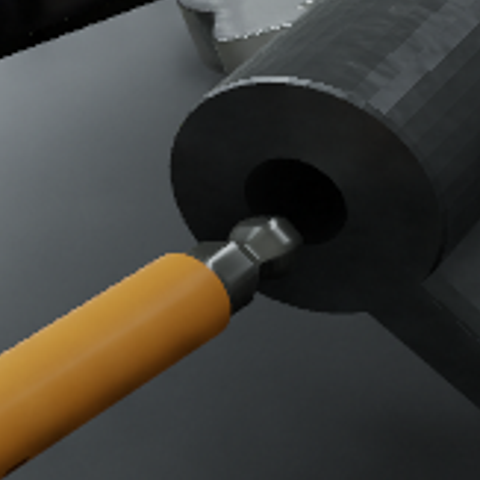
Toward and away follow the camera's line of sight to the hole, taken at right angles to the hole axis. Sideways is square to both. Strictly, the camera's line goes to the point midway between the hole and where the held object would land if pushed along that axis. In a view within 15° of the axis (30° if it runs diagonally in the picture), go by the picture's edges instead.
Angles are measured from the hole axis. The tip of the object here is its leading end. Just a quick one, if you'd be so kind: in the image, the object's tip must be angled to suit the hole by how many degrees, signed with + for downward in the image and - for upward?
-8°
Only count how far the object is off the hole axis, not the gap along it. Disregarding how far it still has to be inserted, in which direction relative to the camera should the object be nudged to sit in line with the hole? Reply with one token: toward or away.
toward
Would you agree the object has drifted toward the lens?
No
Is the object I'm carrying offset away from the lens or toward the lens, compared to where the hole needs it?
It's offset away from the lens.
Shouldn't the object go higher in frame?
Yes
